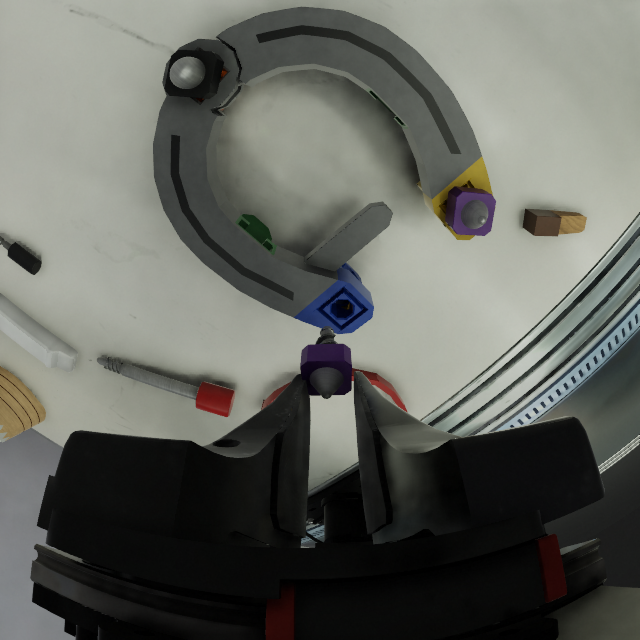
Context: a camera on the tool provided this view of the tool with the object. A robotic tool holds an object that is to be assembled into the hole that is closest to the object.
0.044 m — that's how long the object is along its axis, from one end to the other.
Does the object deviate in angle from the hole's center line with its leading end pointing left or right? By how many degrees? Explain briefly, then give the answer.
Leading end at (327, 329)
30 mm back along its center line: (326, 372)
If it were straight, that would be at (327, 371)
The difference has a component of 1.2 px left
At about 2.34 px/mm, that's 1.2 / 2.34 = 0.5 mm
Its back end leans asin(0.5 / 30) = 1° that way, so its leading end points right
Answer: 1° right

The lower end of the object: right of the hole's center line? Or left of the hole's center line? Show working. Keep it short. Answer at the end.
Leading end at (327, 329), hole at (342, 309)
Gap along the axis ≈ 18.2 mm
Pushed straight in, it lands at (326, 309)
Its miss has a component of 15.6 px left
Scale that way ≈ 1.84 px/mm
Offset = 15.6 / 1.84 = 8.5 mm
Answer: left
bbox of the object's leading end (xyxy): [320, 324, 333, 334]
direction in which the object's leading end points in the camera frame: [0.02, -0.59, 0.81]
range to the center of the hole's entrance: 17.8 cm
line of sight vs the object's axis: 38°
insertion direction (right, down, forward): [0.01, -0.57, 0.82]
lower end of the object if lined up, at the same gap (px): (344, 329)
